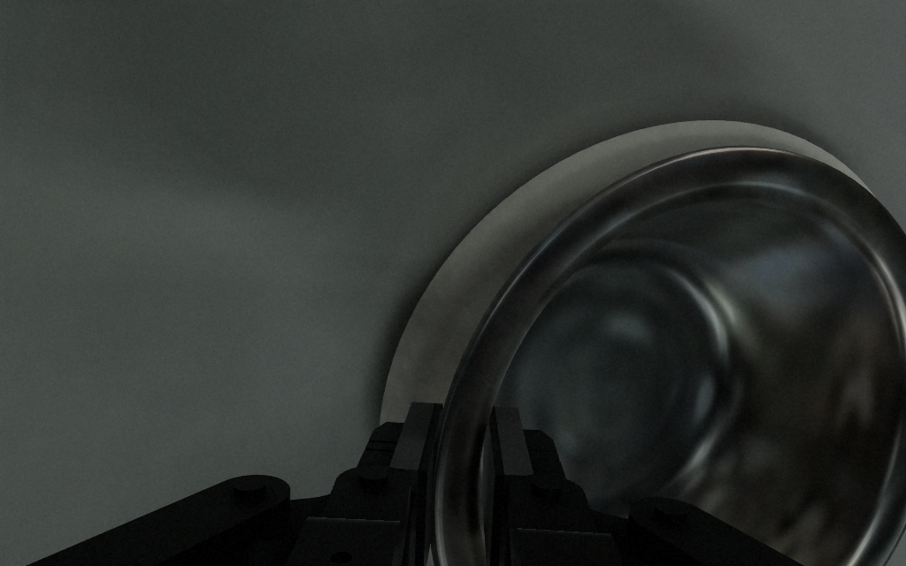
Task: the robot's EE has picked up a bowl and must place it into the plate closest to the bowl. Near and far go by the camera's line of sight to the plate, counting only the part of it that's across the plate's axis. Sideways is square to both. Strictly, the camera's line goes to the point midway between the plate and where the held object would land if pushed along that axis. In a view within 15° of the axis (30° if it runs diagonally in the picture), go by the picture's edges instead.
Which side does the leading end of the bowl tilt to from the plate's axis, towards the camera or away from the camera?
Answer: Away

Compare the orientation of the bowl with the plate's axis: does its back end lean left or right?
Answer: Right

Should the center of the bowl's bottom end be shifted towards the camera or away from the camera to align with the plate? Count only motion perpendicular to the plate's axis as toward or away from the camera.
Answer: Away

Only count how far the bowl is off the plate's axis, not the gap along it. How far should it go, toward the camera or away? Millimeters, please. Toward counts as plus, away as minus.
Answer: -30.5 mm

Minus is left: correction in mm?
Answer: 8.1 mm

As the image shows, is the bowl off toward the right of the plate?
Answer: No

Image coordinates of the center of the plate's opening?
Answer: [668, 411]

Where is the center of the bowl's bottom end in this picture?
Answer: [606, 387]

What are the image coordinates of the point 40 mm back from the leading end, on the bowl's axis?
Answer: [700, 444]

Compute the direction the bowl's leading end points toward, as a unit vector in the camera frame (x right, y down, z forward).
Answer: [-0.34, -0.19, 0.92]

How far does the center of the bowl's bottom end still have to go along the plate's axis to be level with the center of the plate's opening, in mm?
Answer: 8.7 mm

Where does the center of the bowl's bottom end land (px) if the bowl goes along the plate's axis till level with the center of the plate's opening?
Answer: [593, 373]

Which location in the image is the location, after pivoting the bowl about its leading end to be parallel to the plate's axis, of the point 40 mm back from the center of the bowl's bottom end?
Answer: [682, 469]
